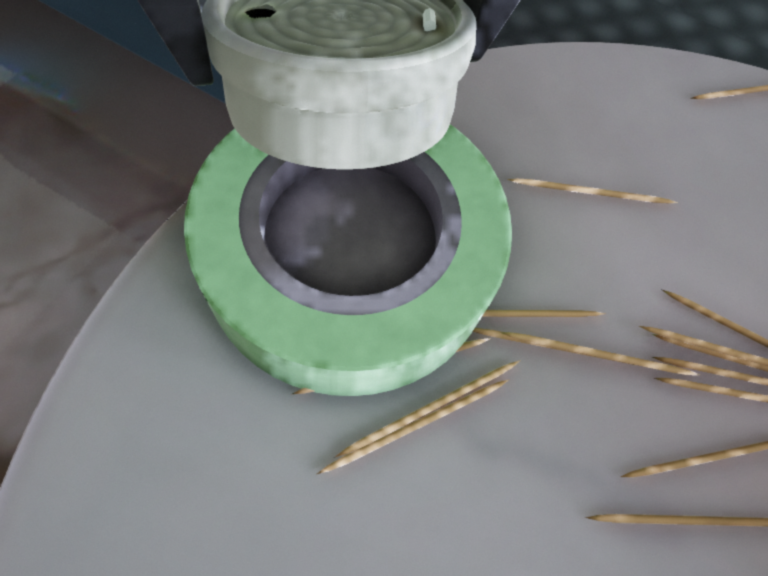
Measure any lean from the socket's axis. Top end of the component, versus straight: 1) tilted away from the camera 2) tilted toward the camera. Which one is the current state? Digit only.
1
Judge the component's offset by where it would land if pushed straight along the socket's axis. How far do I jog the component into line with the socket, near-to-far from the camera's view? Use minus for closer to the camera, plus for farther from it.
+1 mm
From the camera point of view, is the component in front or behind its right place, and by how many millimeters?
In front, 1 mm
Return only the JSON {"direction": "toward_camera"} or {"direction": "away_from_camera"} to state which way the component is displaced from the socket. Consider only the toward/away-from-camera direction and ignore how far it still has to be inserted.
{"direction": "toward_camera"}
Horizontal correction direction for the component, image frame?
right
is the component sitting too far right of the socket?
no
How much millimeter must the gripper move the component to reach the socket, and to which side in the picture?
3 mm to the right
